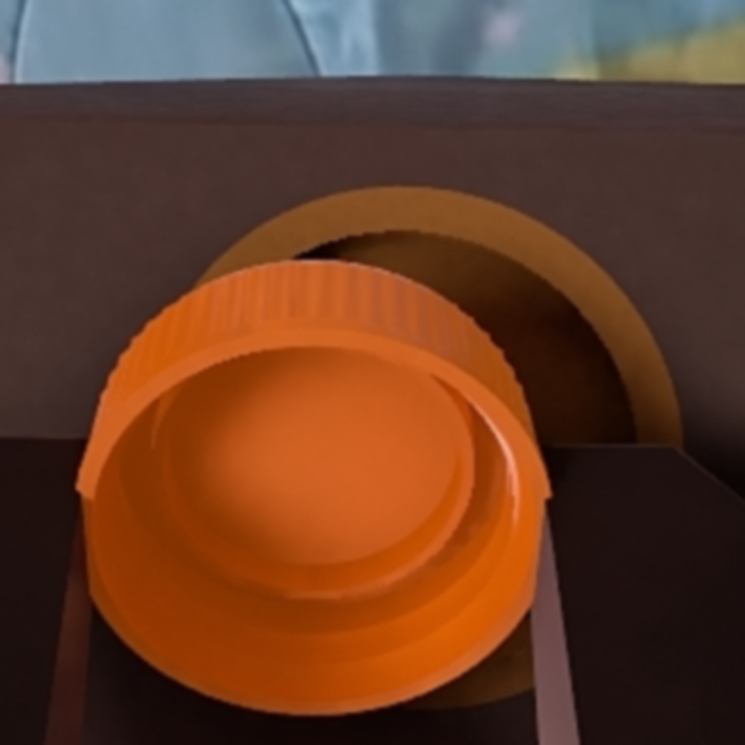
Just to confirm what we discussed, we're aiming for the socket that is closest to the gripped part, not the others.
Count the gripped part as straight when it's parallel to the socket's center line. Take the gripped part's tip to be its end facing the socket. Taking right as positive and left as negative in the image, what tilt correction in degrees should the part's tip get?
12°
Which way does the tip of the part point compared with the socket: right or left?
Left
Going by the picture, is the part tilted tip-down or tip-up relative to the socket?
tip-up
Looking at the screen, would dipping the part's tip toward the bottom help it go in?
Yes
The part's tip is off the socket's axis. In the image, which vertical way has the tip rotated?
Up
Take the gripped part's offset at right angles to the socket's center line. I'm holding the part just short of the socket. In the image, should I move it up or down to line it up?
down
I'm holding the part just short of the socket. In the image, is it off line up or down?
up
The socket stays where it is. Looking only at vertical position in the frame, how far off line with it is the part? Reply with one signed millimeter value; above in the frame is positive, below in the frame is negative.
+5 mm
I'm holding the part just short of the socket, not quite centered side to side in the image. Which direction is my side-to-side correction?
Rightward.
